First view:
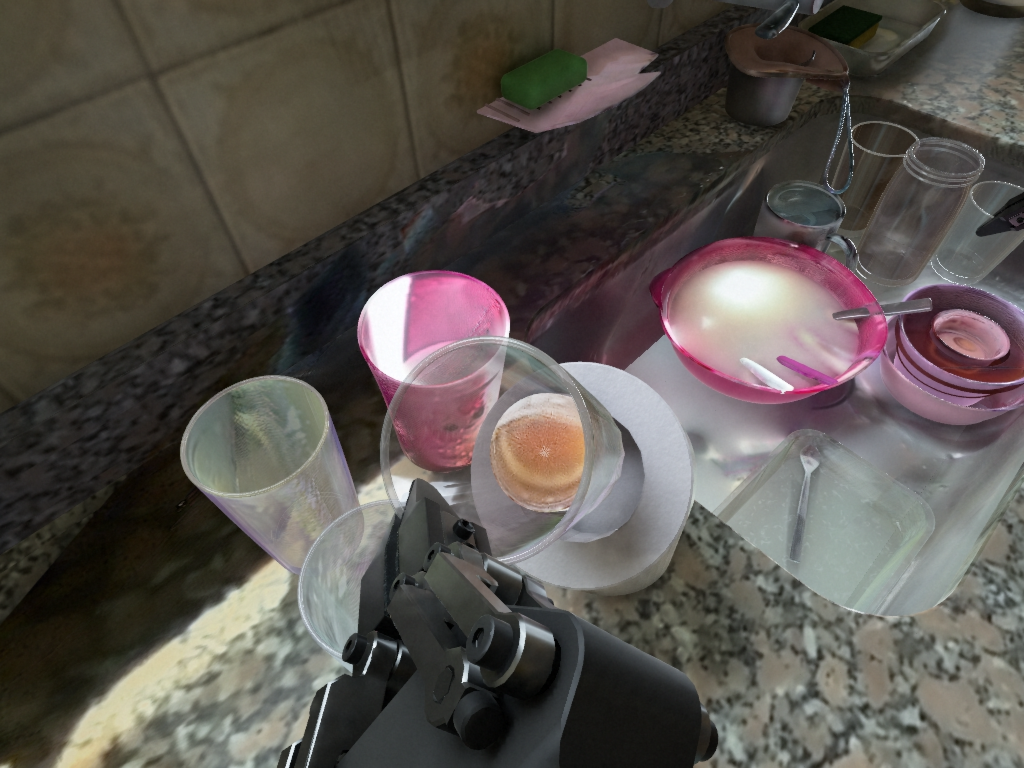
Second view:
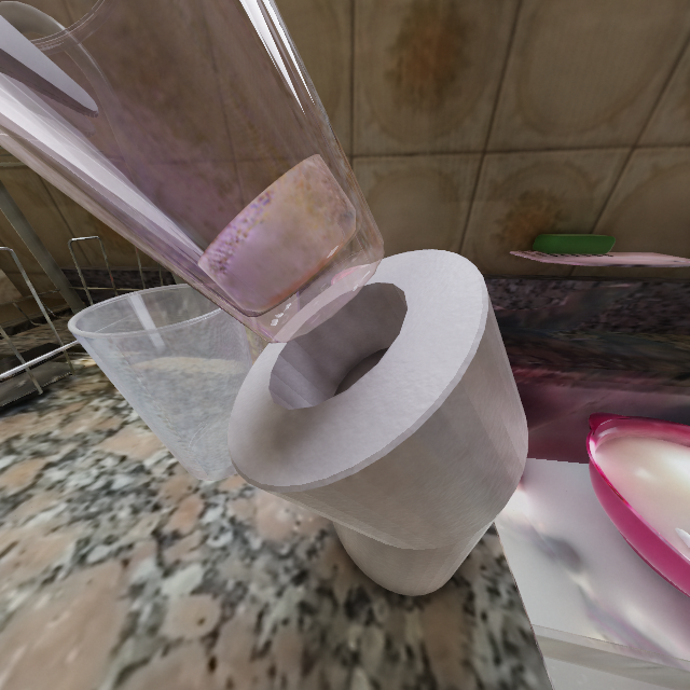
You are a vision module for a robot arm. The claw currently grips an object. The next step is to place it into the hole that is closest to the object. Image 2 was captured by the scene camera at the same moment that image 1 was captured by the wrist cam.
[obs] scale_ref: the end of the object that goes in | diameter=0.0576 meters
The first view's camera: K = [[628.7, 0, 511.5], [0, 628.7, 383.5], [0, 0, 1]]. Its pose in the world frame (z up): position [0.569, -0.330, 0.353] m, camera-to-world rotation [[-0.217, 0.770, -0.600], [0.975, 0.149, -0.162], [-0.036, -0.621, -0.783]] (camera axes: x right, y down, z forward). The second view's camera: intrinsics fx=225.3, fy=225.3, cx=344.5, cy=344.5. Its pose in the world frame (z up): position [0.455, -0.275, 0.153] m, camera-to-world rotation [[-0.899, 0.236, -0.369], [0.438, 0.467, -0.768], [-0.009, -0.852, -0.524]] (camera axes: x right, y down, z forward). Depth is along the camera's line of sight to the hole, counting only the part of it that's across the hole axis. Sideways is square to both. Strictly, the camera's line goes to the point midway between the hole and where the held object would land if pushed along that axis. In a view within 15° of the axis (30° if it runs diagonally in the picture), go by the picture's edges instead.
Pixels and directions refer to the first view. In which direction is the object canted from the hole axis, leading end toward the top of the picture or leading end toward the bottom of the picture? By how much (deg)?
up, 1°

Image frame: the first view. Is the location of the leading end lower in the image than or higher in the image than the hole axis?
higher

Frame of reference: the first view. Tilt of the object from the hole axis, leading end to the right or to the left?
right

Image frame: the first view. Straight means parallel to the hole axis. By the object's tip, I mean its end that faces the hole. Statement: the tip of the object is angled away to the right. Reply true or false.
true

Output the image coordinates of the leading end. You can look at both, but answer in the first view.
(565, 452)

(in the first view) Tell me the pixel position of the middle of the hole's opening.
(575, 473)

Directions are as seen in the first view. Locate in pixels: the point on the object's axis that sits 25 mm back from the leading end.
(548, 452)

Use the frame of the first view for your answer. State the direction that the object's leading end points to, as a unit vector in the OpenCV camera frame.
[0.34, 0.11, 0.93]

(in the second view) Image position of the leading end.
(324, 292)

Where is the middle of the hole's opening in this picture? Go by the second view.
(330, 336)

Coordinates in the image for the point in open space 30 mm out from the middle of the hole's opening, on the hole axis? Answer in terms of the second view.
(270, 267)

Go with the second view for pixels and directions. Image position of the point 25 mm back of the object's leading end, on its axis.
(270, 227)

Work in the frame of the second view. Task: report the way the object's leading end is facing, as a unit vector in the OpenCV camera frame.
[0.59, 0.66, 0.47]

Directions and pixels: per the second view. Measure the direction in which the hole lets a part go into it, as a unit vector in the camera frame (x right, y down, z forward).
[0.56, 0.66, 0.51]

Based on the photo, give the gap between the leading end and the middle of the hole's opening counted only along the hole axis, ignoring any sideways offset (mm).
12.7 mm

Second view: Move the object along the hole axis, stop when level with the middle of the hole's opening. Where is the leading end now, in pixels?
(344, 319)

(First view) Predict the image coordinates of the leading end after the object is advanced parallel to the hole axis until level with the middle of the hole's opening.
(571, 453)
